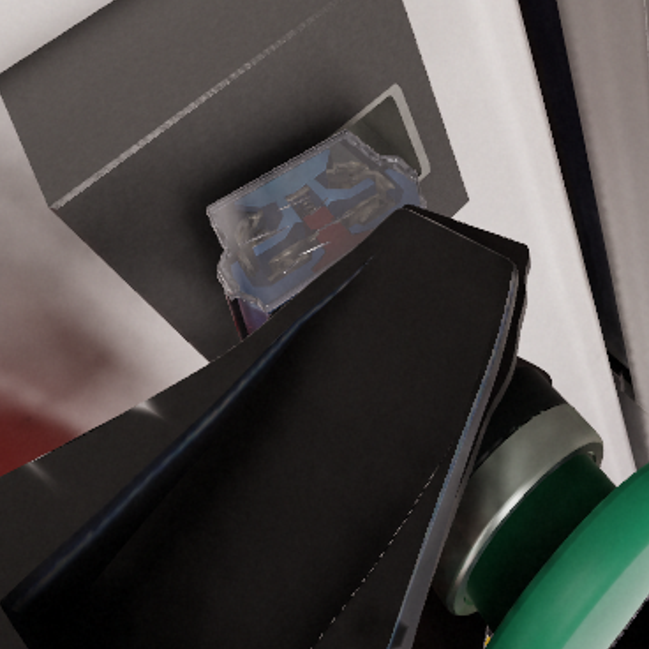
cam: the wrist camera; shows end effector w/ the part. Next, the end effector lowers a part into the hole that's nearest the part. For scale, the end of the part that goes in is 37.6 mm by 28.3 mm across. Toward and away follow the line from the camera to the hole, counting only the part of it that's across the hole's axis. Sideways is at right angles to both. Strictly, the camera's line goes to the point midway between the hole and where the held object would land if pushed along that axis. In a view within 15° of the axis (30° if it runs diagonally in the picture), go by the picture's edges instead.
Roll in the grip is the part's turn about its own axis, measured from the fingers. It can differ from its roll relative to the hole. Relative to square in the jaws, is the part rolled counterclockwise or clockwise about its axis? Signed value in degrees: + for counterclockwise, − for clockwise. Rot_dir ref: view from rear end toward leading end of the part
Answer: -8.7
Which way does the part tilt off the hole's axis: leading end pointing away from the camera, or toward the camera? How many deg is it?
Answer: toward, 0.1°
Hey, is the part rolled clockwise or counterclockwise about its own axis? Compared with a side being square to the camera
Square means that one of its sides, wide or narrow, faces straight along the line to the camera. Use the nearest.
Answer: clockwise
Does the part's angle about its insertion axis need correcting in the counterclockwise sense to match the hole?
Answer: Yes.
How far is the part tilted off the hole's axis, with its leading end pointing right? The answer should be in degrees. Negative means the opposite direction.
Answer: 1.1
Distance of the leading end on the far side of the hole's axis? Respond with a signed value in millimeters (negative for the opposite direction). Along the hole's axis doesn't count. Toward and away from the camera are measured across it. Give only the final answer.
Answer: -14.9
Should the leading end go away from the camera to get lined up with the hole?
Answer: yes
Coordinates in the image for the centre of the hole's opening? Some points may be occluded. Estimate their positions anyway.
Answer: [341, 191]
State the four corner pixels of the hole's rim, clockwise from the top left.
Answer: [241, 215], [392, 92], [423, 172], [293, 287]
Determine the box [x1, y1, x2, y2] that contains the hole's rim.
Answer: [241, 92, 423, 287]
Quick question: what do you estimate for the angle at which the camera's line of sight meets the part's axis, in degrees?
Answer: 52.2°
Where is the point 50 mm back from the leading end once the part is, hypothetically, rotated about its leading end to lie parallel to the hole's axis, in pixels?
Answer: [470, 433]
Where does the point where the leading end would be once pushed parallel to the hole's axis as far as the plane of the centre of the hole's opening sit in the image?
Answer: [273, 195]
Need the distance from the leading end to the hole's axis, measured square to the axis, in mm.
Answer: 18.4 mm
